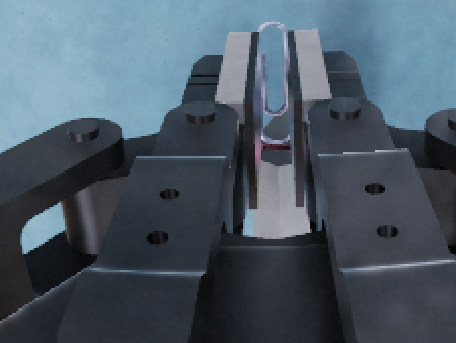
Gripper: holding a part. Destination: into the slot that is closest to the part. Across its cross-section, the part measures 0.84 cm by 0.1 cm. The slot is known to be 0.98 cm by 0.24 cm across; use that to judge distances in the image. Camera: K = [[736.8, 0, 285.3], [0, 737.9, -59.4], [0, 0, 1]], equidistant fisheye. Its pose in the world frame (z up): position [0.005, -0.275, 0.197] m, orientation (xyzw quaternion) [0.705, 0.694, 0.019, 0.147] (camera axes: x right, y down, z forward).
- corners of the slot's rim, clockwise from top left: (264, 144), (306, 146), (305, 151), (262, 149)
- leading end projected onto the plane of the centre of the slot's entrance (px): (277, 148)
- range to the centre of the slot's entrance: 17.0 cm
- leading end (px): (277, 144)
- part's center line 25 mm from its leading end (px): (273, 37)
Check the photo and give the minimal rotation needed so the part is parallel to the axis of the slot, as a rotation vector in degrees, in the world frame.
[0, 8, -1]
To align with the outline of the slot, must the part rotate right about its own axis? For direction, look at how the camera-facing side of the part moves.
no
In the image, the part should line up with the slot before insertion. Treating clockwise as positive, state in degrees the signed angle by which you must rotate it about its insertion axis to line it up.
+26°
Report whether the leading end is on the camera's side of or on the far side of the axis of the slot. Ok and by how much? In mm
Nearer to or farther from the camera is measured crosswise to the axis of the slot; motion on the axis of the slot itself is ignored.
camera's side, 0.3 mm
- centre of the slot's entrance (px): (284, 148)
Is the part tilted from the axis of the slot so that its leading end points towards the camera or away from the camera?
towards
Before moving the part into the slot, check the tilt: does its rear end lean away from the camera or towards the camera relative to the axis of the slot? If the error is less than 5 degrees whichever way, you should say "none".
away
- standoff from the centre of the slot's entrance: 1.2 mm
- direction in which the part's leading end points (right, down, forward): [0.03, 1.00, 0.09]
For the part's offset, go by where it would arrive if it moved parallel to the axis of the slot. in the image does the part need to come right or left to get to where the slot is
right
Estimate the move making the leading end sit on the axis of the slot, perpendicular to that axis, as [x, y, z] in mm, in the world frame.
[0.0, 1.6, -0.6]
